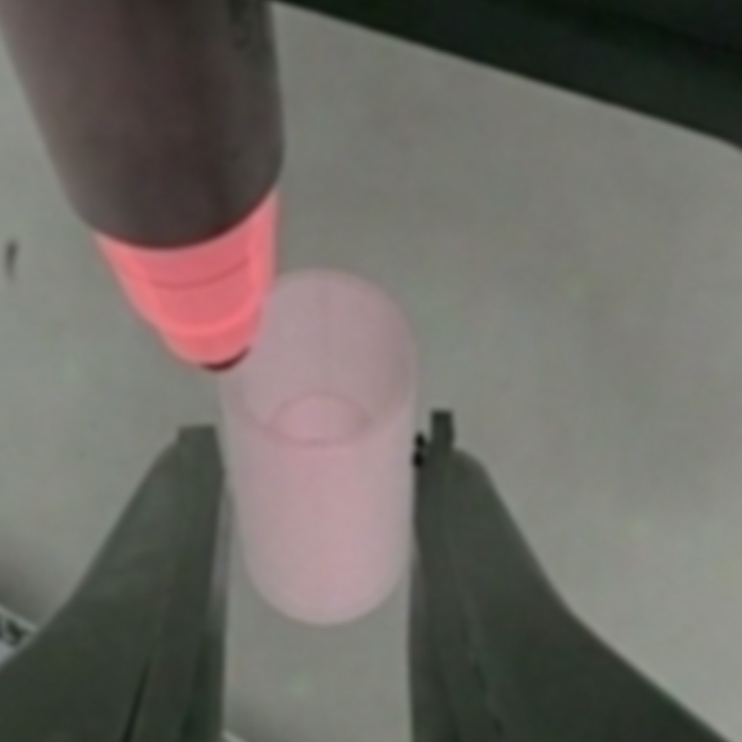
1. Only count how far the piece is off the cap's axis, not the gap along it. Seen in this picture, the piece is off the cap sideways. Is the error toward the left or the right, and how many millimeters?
Toward the left, 6 mm
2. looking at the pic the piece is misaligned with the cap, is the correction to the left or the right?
to the right
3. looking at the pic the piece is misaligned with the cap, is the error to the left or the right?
to the left
